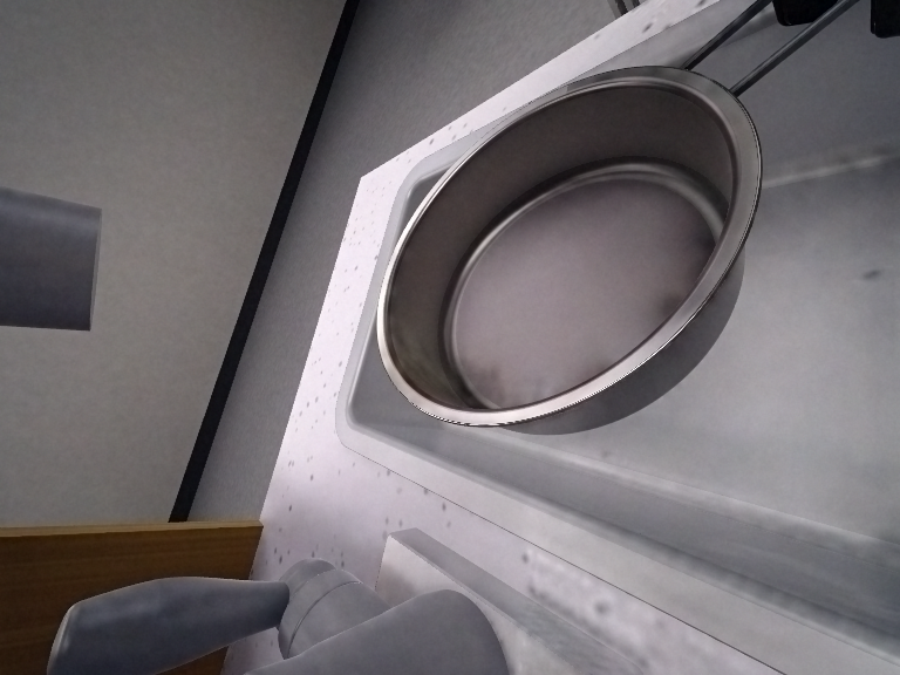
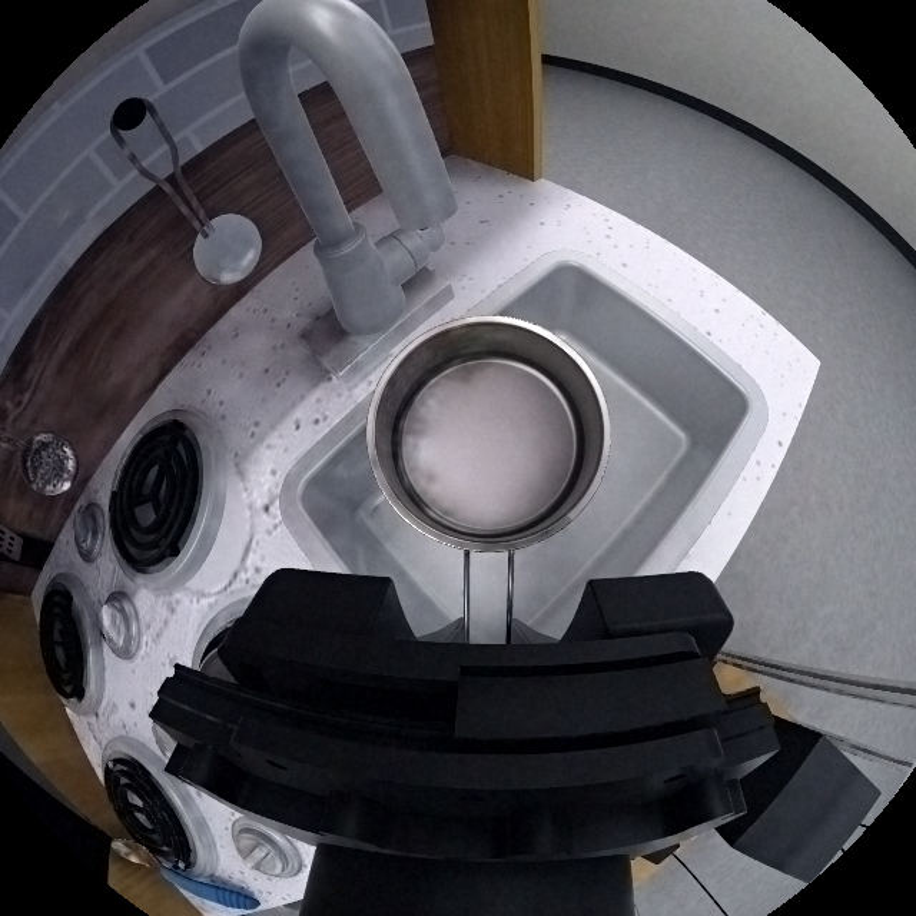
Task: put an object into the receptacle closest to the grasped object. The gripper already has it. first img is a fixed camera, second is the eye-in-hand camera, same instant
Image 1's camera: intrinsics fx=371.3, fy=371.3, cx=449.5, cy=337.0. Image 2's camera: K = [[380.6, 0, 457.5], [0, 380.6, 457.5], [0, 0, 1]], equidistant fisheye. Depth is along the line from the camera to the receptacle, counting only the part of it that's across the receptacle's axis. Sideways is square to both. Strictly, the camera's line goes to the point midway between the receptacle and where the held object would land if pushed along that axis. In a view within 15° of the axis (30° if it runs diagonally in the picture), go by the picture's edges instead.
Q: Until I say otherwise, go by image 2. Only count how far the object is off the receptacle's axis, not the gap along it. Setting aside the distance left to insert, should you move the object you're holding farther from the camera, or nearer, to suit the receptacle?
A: Farther
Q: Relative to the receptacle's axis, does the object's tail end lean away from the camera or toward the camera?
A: Toward
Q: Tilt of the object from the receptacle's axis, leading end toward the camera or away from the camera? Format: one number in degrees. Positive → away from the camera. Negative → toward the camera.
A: 7.3
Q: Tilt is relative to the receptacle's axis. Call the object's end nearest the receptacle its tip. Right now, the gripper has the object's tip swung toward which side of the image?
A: Left
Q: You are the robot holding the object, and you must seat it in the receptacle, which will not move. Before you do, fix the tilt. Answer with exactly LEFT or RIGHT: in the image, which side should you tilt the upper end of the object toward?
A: LEFT
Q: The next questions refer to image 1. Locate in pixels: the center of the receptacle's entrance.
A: (537, 276)
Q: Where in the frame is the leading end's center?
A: (559, 290)
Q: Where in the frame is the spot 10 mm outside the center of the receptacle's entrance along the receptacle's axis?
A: (522, 265)
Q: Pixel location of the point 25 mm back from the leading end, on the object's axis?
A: (517, 242)
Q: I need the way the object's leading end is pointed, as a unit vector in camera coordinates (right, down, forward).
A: [0.63, 0.41, 0.66]
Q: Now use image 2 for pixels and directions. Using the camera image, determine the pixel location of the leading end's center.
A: (488, 441)
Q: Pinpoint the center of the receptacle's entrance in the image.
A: (543, 443)
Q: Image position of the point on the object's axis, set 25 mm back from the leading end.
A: (488, 426)
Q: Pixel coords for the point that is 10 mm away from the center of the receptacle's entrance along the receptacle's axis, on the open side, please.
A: (545, 436)
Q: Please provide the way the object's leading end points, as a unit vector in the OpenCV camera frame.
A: [0.07, 0.19, 0.98]
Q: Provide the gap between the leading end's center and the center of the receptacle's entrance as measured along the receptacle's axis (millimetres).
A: 19.0 mm
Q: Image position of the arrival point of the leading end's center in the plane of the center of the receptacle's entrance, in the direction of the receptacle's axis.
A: (490, 454)
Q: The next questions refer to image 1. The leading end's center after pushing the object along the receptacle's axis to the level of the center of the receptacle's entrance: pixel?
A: (588, 311)
